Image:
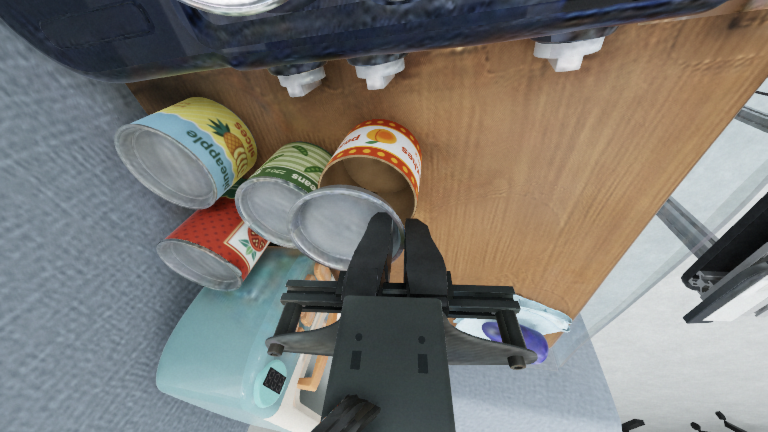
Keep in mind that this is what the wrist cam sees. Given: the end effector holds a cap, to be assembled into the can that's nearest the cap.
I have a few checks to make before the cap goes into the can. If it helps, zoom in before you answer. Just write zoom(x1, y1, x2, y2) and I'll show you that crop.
zoom(270, 90, 460, 280)
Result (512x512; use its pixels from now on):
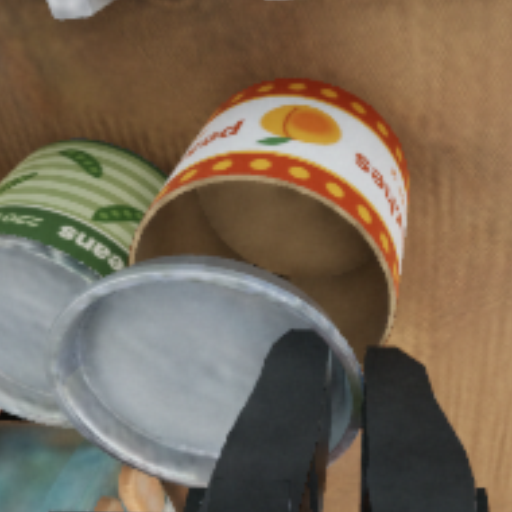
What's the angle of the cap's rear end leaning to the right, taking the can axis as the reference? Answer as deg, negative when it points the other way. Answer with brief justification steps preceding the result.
Leading end at [213, 367]
10 mm back along its center line: [204, 401]
If it were straight, that would be at [199, 400]
The difference has a component of 4.2 px to the right
At about 4.86 px/mm, that's 4.2 / 4.86 = 0.9 mm
Its rear end leans asin(0.9 / 10) = 5° that way, so its leading end points to the left
Answer: 5
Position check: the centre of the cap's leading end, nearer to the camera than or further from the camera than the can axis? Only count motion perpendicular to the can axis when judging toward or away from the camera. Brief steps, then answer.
Leading end at [213, 367], can at [260, 297]
Gap along the axis ≈ 24.2 mm
Pushed straight in, it lands at [240, 299]
Its miss has a component of 8.9 px further from the camera
Scale that way ≈ 3.1 px/mm
Offset = 8.9 / 3.1 = 2.9 mm
Answer: Further
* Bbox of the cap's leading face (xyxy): [74, 253, 351, 453]
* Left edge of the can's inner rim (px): [135, 248]
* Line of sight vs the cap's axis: 47 degrees
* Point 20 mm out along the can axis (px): [239, 352]
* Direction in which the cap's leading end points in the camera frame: [0.09, -0.68, 0.73]
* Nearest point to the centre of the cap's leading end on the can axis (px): [235, 366]
